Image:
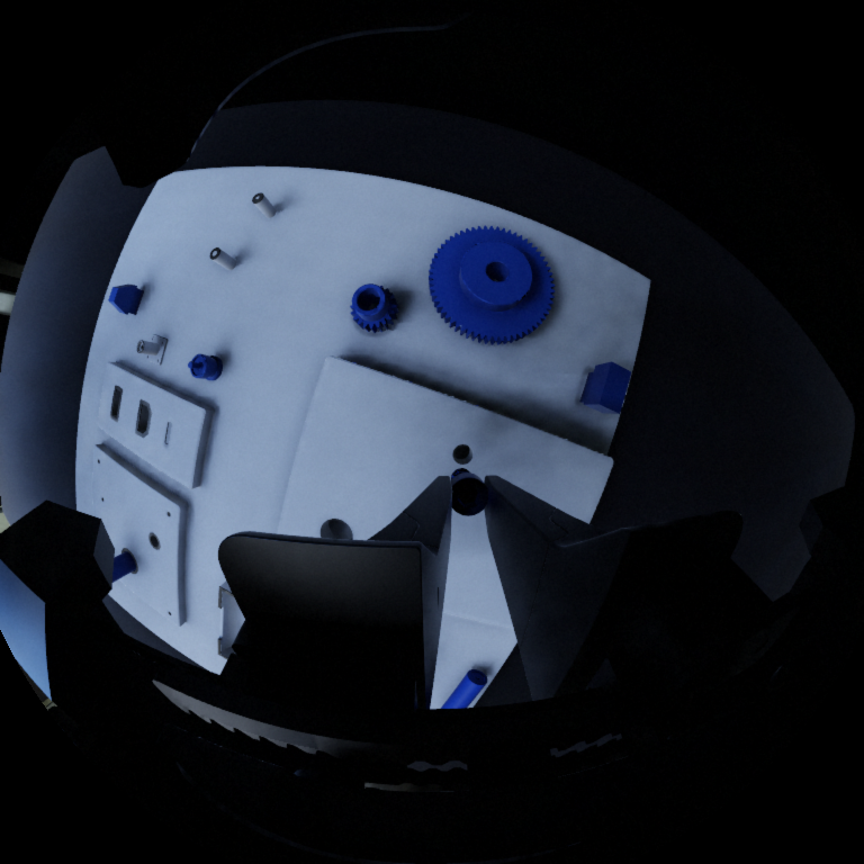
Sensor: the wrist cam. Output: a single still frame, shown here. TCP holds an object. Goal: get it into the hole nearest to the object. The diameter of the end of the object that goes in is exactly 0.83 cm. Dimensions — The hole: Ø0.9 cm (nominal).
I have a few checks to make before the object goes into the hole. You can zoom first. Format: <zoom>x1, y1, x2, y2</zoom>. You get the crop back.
<zoom>390, 400, 510, 520</zoom>
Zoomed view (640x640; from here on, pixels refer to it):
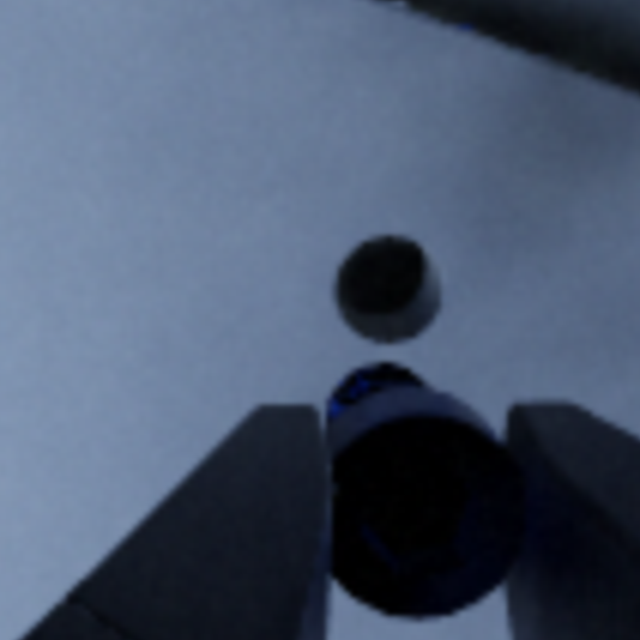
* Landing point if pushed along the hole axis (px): [364, 370]
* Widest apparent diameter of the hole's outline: 107 px
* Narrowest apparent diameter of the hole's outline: 105 px
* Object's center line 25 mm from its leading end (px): [417, 504]
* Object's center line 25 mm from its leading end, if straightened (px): [412, 503]
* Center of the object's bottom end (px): [380, 415]
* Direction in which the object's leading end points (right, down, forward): [0.00, -0.08, 1.00]
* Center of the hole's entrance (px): [390, 289]
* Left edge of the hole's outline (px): [336, 289]
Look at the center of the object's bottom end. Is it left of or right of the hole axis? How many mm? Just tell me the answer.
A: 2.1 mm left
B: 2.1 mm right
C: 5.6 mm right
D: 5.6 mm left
A
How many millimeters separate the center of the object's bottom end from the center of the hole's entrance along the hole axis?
Hard to tell when looking along the axis: roughly 7 to 22 mm. A look from the side would help.
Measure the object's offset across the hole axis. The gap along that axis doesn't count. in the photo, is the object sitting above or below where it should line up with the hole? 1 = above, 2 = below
2
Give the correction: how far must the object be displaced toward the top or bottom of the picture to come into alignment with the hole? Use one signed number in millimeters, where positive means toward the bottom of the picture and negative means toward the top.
-6.9 mm
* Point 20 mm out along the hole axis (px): [413, 329]
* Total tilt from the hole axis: 1°
